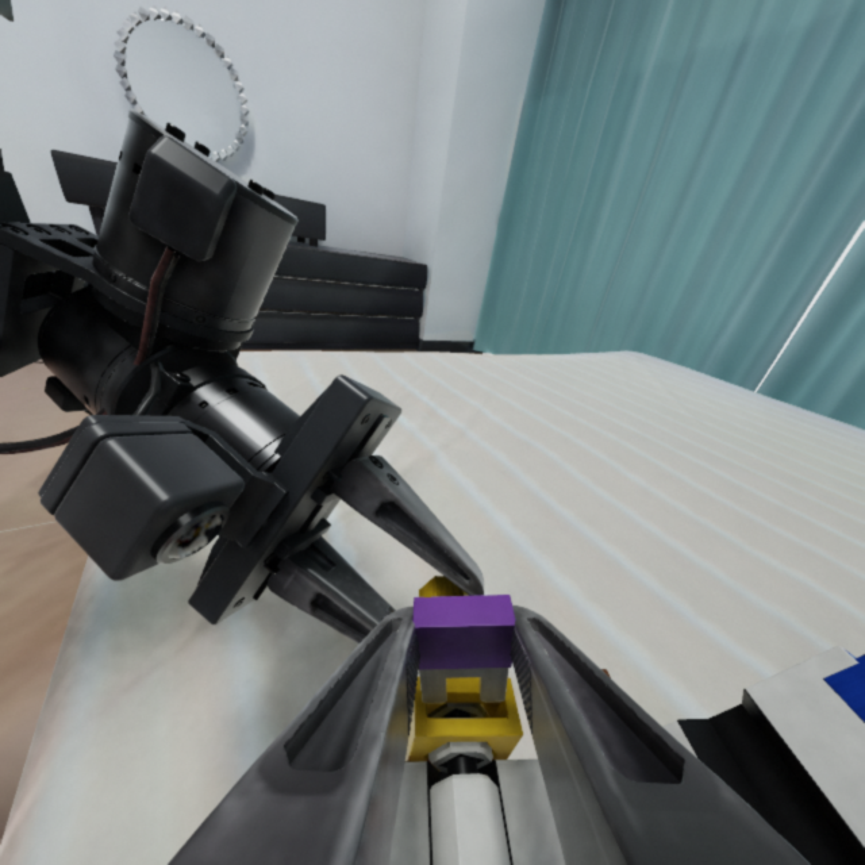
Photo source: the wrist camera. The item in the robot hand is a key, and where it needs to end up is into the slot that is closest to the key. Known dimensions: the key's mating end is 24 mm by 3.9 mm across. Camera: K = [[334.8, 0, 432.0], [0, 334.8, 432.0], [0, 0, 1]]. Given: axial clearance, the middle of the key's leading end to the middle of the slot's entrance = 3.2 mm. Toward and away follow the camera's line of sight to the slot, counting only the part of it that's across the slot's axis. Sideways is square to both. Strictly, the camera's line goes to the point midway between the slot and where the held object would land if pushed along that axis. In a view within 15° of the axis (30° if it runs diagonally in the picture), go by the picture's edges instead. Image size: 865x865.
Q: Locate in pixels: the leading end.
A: [463, 699]

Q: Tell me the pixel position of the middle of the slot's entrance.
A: [467, 705]

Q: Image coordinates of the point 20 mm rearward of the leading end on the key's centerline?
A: [463, 662]

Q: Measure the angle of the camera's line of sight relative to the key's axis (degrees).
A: 23 degrees

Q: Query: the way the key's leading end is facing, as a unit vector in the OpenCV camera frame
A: [0.04, 0.88, 0.47]

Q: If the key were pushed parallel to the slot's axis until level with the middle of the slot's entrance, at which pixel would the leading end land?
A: [461, 704]

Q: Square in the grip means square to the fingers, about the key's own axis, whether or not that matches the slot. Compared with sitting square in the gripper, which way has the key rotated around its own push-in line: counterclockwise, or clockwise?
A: It has rotated counterclockwise, by 2 degrees.

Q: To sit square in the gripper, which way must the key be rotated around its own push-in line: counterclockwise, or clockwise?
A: It must be rotated clockwise, by 2 degrees.

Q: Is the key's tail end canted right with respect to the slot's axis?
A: No

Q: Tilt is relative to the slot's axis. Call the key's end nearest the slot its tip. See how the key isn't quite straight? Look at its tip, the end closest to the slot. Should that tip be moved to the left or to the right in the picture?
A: Left
